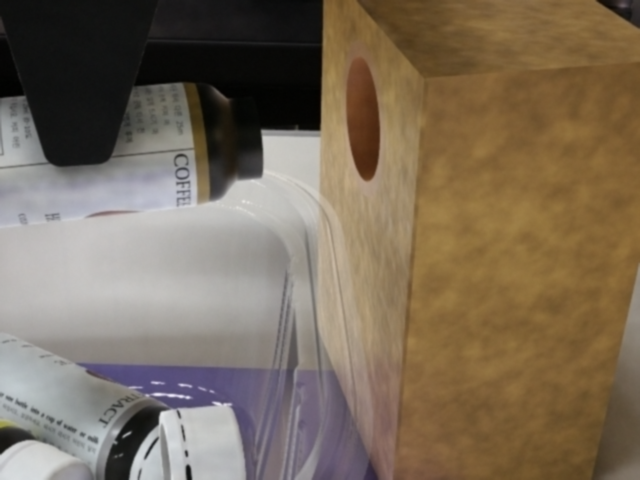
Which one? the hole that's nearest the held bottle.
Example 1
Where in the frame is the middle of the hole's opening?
(362, 119)
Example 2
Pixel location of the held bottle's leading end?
(256, 138)
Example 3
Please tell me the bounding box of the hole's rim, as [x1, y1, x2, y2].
[346, 56, 379, 181]
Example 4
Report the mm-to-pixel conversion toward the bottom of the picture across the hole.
4.7
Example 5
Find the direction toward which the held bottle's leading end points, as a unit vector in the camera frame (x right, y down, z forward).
[0.97, -0.12, 0.19]
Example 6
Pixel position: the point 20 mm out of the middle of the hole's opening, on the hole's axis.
(270, 126)
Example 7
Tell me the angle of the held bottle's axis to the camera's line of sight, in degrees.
82°
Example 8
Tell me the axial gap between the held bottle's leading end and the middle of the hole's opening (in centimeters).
2.54 cm
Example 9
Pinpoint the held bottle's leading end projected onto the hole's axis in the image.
(244, 129)
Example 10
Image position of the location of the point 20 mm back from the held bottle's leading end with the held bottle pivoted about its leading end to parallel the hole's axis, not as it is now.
(152, 146)
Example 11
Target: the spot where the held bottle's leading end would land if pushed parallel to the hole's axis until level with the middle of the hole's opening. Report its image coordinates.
(381, 127)
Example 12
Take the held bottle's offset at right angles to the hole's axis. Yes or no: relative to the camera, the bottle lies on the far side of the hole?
No
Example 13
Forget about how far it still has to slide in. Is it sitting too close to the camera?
Yes
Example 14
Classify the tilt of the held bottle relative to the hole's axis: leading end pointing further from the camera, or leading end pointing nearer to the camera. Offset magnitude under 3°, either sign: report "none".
none
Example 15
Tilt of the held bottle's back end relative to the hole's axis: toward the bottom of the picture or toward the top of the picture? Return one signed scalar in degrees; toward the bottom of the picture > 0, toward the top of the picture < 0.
1
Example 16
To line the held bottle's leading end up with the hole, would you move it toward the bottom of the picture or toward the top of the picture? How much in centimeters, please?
Up, 0.20 cm
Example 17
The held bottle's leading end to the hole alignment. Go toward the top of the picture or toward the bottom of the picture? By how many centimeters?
Up, 0.20 cm
